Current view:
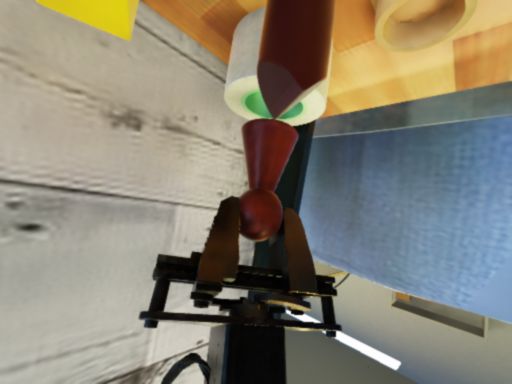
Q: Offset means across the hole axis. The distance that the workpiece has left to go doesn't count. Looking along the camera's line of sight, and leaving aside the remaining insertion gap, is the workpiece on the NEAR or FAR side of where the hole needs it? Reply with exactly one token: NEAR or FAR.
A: NEAR
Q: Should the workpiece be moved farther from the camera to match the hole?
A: Yes
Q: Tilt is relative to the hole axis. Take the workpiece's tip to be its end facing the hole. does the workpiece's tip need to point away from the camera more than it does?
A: no
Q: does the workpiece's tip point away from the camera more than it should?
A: yes
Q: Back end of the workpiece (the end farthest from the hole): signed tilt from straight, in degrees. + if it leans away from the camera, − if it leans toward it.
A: -8°
